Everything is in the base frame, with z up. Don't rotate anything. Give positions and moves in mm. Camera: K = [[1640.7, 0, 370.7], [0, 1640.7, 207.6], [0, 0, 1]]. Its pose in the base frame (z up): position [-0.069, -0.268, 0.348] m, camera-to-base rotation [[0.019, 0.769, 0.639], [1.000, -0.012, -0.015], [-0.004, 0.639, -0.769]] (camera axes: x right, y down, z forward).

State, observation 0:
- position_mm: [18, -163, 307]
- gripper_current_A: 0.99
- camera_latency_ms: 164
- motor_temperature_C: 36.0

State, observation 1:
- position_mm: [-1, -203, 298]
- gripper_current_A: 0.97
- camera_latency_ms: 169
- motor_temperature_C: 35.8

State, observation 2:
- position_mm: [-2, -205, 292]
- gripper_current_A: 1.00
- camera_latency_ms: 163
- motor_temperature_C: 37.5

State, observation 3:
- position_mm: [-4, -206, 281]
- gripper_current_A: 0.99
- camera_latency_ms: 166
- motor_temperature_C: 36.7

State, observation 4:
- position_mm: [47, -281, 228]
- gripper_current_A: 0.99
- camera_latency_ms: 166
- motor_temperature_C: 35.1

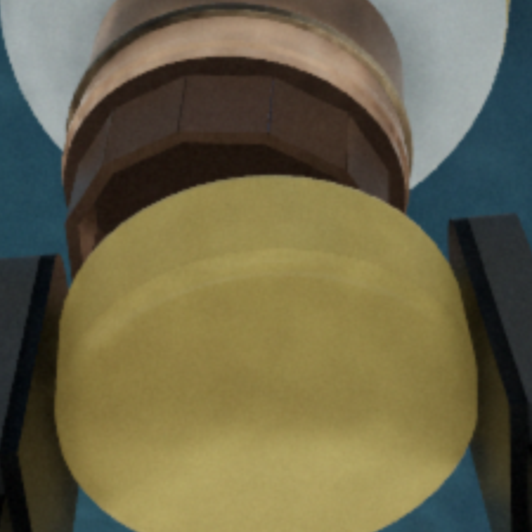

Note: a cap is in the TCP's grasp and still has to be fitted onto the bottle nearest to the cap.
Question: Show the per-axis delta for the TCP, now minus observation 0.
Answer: [29, -118, -79]
